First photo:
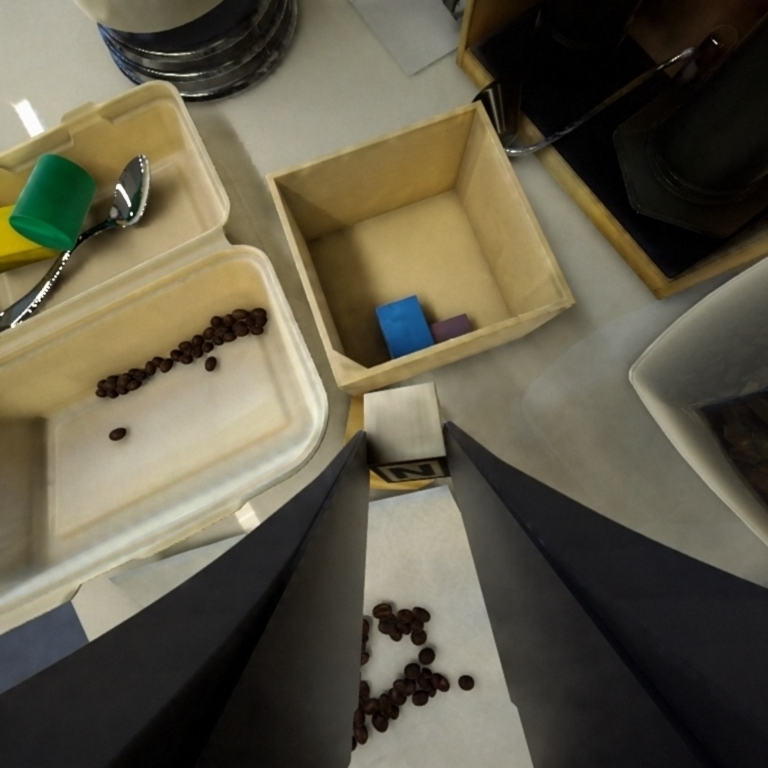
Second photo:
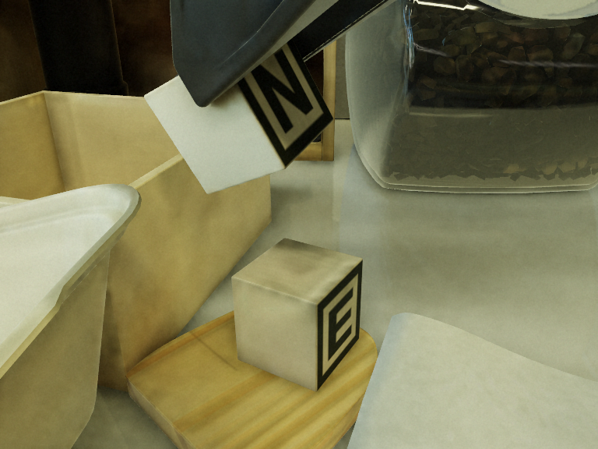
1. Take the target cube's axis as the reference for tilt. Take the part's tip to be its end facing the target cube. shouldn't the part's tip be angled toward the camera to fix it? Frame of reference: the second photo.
no

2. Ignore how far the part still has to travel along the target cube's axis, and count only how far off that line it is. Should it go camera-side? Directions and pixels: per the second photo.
Yes.

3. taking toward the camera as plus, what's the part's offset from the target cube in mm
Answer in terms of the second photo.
-3.2 mm

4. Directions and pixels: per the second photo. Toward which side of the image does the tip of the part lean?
Right

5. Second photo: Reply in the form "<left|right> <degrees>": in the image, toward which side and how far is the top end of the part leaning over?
left 28

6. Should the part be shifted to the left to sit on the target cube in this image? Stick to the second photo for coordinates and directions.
No

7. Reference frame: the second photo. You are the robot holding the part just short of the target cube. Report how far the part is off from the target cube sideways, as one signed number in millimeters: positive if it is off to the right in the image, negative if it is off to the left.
-7.3 mm

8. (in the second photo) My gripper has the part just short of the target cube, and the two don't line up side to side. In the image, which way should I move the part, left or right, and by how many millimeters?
Right, 7.3 mm
